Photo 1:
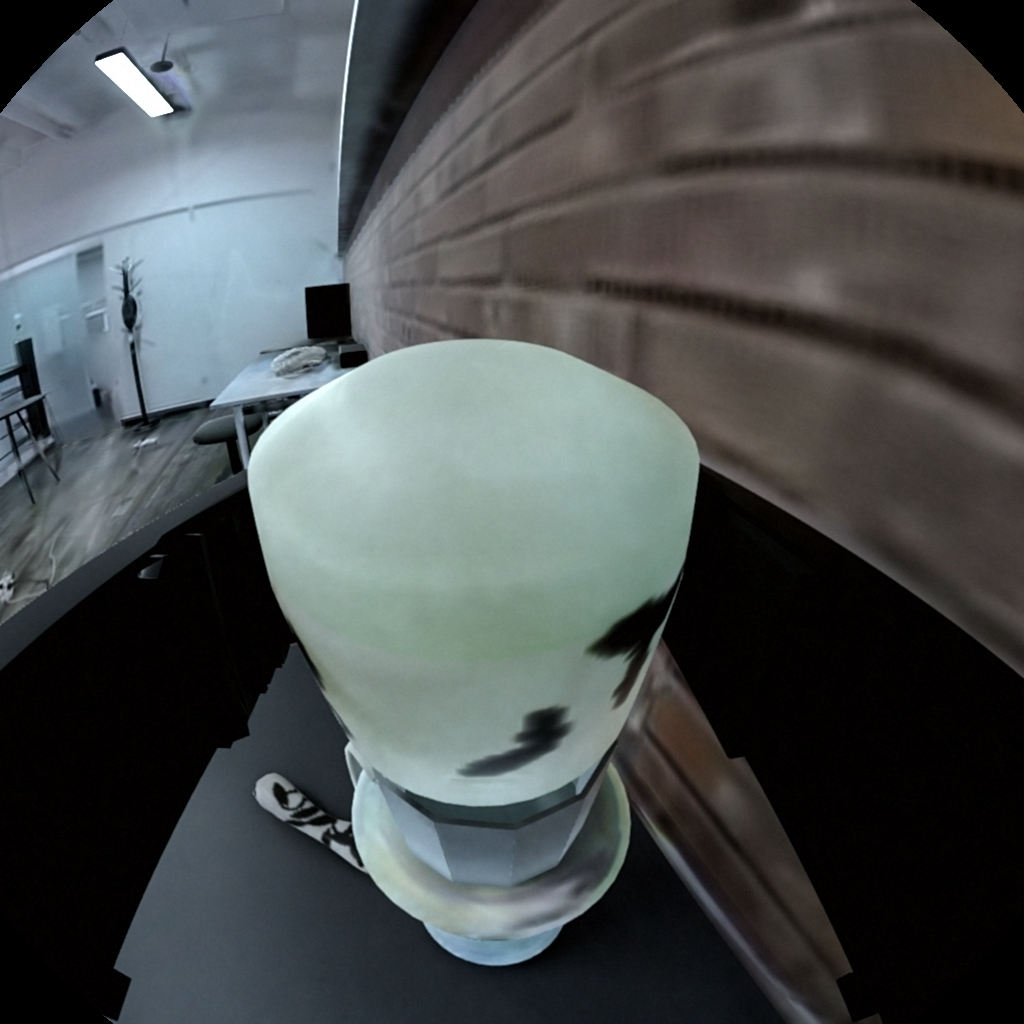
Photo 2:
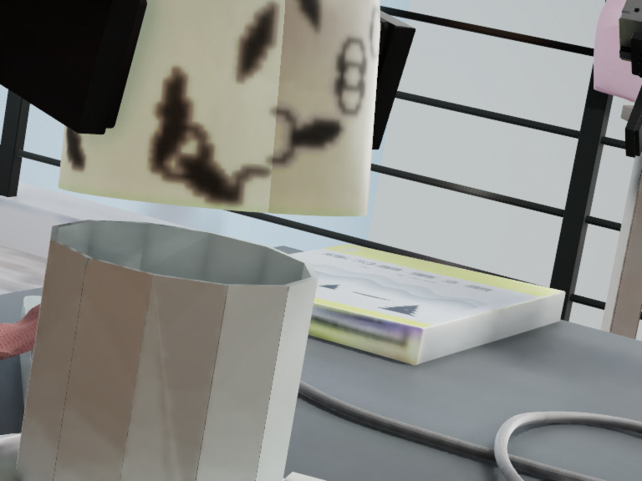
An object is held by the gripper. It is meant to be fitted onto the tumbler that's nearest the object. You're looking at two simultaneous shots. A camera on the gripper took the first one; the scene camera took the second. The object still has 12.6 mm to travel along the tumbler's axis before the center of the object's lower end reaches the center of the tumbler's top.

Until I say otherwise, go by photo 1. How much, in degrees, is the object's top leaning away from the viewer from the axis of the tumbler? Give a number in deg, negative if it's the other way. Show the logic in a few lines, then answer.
If it were straight, the object would be seen about 42° from end-on
It's seen about 35° from end-on
Its top leans 42 - 35 = 7° toward the viewer, so its leading end points away from the viewer
Final answer: -7

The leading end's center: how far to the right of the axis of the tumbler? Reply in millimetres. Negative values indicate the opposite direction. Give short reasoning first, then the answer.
Leading end at (481, 657), tumbler at (488, 710)
Gap along the axis ≈ 12.6 mm
Pushed straight on, it lands at (482, 693)
Its miss has a component of 5.8 px to the left
Scale that way ≈ 4.42 px/mm
Offset = 5.8 / 4.42 = 1.3 mm
Final answer: -1.3

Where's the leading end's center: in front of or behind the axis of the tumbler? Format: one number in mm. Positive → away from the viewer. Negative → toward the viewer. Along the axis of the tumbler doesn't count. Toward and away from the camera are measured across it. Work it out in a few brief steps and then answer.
Photo 1: leading end at (481, 657), tumbler at (488, 710)
Photo 2: leading end at (213, 200), tumbler at (184, 251)
Let g be the gap along the axis, d the offset away from photo 1's camera, and s the offset to the right in photo 1
s ≈ -1.3 mm
In photo 1 it looks 11.5 mm out along the axis: 0.58 g + 0.81 d + 0.01 s = 11.5
In photo 2 it looks 11.8 mm out along the axis: 0.98 g - 0.14 d - 0.13 s = 11.8
Solving: g = 12.6 mm, d = 5.2 mm
Final answer: 5.2

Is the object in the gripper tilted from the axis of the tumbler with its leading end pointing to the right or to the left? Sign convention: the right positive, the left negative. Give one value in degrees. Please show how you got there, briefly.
Leading end at (481, 657)
50 mm back along its center line: (472, 444)
If it were straight, that would be at (480, 426)
The difference has a component of 6.5 px to the left
At about 6.9 px/mm, that's 6.5 / 6.9 = 0.9 mm
Its top leans asin(0.9 / 50) = 1° that way, so its leading end points to the right
Final answer: 1
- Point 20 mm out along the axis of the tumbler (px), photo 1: (488, 651)
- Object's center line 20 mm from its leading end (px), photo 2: (221, 105)
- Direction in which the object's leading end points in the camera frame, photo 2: [-0.09, 0.99, 0.07]
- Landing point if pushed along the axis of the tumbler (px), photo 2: (204, 257)

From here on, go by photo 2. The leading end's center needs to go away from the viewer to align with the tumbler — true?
Yes

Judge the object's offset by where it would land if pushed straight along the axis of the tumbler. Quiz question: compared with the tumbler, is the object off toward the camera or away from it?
Toward it
